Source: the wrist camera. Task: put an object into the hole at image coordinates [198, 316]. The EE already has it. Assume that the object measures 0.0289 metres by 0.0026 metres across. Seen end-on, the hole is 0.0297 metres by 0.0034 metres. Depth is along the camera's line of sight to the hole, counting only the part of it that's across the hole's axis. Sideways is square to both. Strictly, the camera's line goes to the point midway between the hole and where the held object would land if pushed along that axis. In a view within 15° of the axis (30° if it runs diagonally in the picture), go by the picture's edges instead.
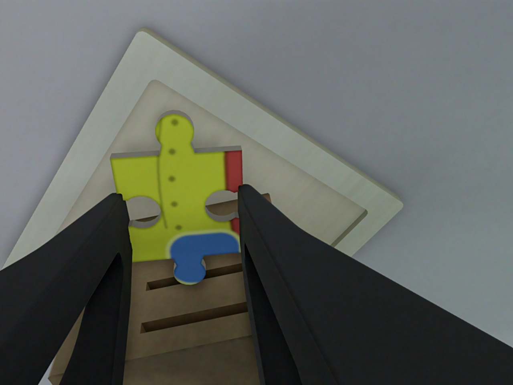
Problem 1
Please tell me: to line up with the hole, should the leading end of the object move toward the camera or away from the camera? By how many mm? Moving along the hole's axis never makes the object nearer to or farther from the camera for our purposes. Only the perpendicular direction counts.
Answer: 9.7 mm toward
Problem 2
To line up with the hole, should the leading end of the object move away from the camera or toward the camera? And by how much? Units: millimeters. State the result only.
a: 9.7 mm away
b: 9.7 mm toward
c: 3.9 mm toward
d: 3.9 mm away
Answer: b
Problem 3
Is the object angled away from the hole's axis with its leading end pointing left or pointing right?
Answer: Left
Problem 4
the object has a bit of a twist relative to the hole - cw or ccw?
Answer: ccw
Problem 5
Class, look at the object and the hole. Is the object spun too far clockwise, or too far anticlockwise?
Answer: anticlockwise
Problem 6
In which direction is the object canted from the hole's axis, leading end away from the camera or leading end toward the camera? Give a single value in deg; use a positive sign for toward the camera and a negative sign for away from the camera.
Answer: 1
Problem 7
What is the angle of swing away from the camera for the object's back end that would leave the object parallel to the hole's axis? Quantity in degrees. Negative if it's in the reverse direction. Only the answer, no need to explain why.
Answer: -1
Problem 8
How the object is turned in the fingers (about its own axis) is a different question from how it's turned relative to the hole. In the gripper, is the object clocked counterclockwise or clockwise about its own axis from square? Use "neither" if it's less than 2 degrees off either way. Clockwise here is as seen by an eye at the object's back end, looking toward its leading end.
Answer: neither
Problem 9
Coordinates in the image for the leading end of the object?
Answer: [191, 281]
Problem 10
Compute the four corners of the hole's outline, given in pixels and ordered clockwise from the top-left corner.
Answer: [141, 322], [254, 299], [256, 310], [139, 333]
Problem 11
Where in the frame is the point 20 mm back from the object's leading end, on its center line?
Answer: [184, 219]
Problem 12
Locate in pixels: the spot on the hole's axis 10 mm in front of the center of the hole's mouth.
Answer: [188, 289]
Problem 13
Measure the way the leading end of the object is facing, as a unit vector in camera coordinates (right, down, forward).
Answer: [0.01, 0.86, 0.51]
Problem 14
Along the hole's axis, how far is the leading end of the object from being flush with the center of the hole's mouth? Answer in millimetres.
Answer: 3.0 mm
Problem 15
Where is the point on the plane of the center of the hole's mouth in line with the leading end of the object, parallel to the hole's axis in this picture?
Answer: [193, 289]
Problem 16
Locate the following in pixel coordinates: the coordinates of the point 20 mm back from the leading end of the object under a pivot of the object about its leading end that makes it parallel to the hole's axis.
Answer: [170, 224]
